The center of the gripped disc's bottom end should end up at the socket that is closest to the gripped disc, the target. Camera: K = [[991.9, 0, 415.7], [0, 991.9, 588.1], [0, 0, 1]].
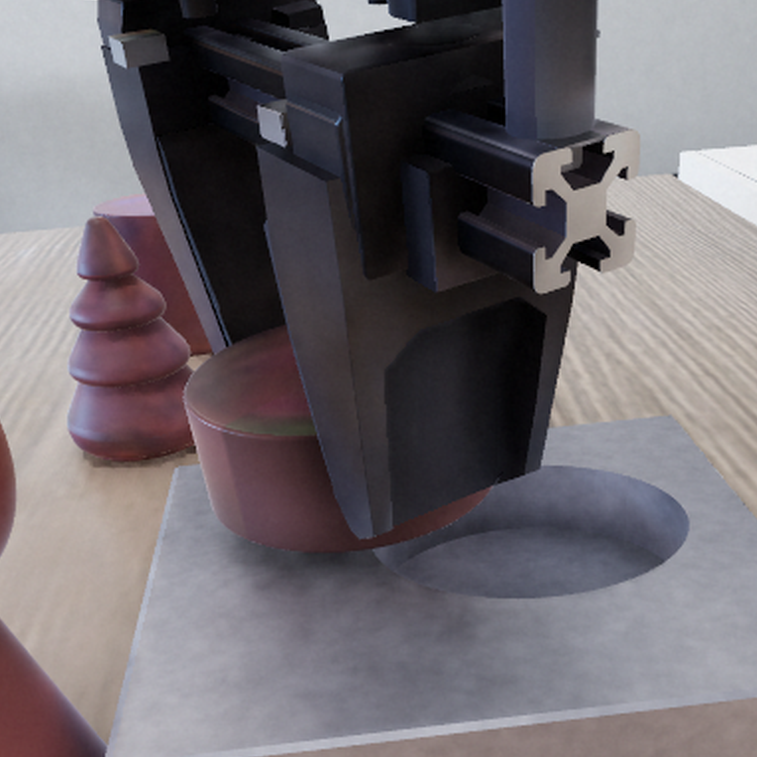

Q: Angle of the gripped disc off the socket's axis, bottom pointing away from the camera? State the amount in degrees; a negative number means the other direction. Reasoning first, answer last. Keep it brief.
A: If it were straight, the gripped disc would be seen about 64° from end-on
It's seen about 57° from end-on
Its rear end leans 64 - 57 = 7° closer to the camera, so its bottom points farther from the camera
=> 7
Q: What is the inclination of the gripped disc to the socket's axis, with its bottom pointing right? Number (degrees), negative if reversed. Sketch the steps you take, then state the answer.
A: Bottom at (354, 483)
10 mm back along its center line: (344, 422)
If it were straight, that would be at (347, 418)
The difference has a component of 2.3 px left
At about 7.31 px/mm, that's 2.3 / 7.31 = 0.3 mm
Its rear end leans asin(0.3 / 10) = 2° that way, so its bottom points right
=> 2
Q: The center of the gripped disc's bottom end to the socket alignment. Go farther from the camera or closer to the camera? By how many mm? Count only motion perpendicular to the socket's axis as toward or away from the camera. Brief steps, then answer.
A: Bottom at (354, 483), socket at (527, 524)
Gap along the axis ≈ 3.8 mm
Pushed straight in, it lands at (357, 507)
Its miss has a component of 28.3 px farther from the camera
Scale that way ≈ 3.42 px/mm
Offset = 28.3 / 3.42 = 8.3 mm
=> 8.3 mm closer
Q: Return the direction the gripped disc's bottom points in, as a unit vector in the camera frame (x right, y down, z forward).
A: [0.10, 0.76, 0.64]
